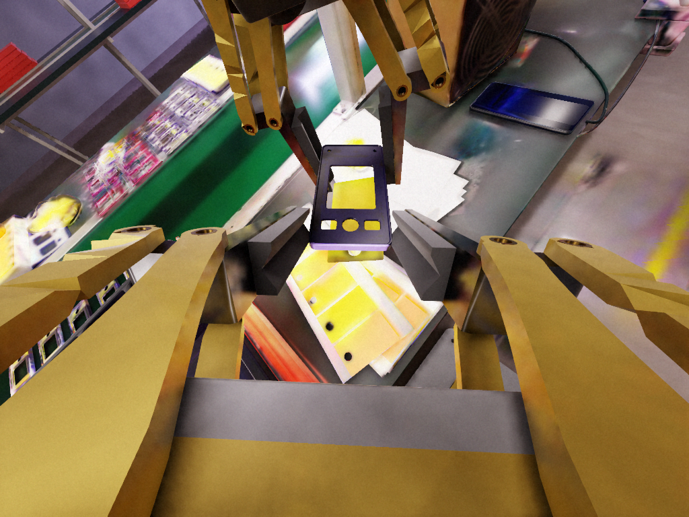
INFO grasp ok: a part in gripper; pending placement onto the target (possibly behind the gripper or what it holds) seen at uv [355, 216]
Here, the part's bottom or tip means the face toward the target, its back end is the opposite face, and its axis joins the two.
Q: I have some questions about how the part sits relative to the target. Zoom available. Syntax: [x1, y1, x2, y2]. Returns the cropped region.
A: [200, 80, 430, 310]
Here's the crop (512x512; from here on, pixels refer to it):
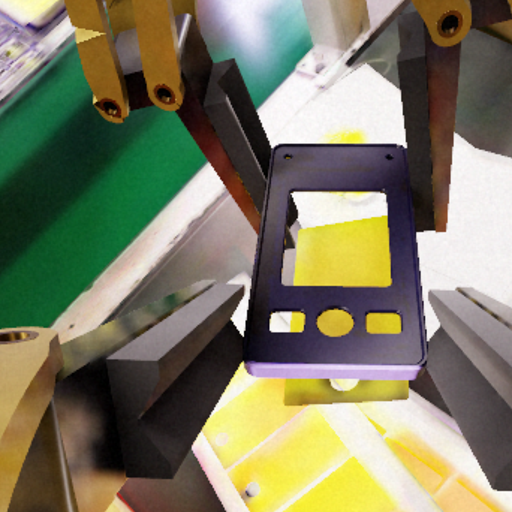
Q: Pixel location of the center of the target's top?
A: (347, 304)
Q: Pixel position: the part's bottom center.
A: (336, 250)
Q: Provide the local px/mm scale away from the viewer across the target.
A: 2.2
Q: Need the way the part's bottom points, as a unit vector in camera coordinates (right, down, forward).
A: [0.01, 0.49, 0.87]
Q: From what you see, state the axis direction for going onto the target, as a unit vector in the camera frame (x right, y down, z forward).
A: [0.27, 0.36, 0.89]
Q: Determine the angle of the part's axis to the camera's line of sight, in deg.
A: 47°
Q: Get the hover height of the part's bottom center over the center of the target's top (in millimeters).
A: 21.5 mm
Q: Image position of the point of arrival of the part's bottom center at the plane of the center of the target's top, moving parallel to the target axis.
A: (350, 287)
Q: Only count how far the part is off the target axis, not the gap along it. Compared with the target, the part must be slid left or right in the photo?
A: Left
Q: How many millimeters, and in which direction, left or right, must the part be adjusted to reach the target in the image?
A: 3.3 mm, left
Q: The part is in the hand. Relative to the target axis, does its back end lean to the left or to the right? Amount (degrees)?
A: Right, 16°
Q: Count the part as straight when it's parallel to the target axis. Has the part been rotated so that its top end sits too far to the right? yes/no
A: yes
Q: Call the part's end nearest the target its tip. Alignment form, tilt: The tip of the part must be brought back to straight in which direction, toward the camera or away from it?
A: The tip must be brought back 3° away from the camera.
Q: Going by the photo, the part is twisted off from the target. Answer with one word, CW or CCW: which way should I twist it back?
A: CW
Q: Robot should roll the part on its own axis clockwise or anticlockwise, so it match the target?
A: clockwise
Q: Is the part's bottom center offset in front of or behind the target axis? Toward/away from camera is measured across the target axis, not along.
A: Behind
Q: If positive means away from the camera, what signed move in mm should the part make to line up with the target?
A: -6.8 mm
